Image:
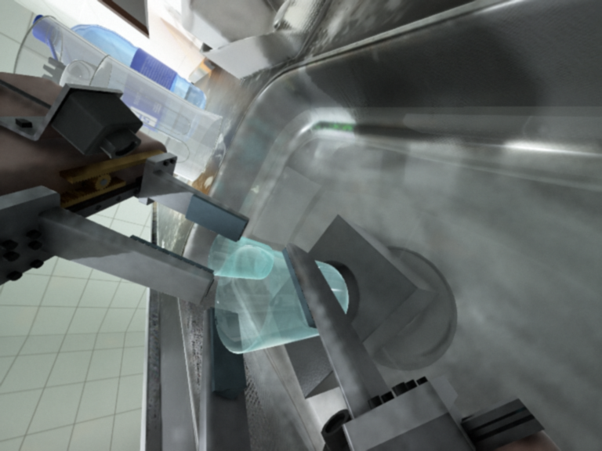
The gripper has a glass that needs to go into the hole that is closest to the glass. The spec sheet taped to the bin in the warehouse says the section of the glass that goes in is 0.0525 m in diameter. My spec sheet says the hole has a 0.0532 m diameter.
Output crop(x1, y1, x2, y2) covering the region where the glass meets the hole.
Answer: crop(210, 210, 410, 410)
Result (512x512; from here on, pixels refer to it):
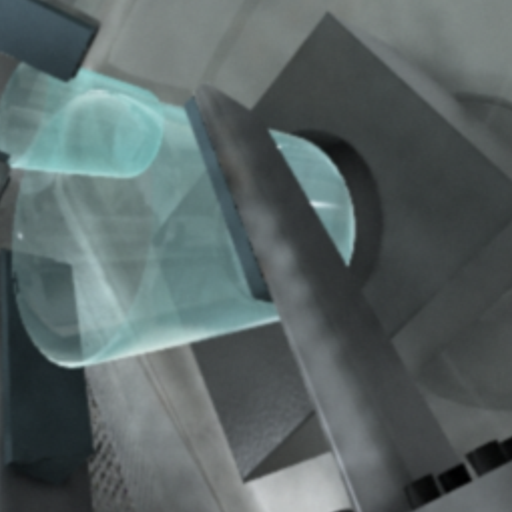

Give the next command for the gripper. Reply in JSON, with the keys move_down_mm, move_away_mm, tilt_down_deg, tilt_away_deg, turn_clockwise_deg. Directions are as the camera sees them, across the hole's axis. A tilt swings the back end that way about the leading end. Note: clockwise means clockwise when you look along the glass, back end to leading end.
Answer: {"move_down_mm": -1.9, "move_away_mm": -4.0, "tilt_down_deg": -3, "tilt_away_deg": 1, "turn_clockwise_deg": 0}
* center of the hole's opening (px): [303, 216]
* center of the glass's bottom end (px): [284, 221]
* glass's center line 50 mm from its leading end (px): [153, 218]
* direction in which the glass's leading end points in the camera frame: [0.69, 0.25, 0.68]
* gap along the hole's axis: 3.9 mm
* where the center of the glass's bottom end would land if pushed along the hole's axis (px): [292, 222]
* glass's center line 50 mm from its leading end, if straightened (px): [151, 207]
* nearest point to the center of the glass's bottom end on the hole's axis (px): [295, 215]
